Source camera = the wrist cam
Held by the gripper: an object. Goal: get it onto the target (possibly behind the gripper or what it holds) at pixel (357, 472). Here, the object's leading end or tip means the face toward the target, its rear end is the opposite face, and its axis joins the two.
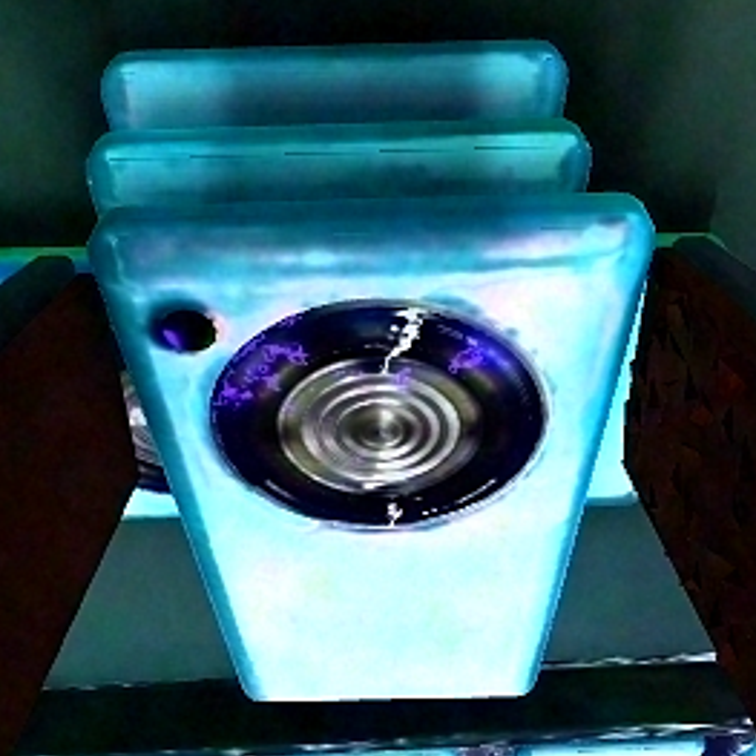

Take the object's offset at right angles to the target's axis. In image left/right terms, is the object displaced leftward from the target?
No
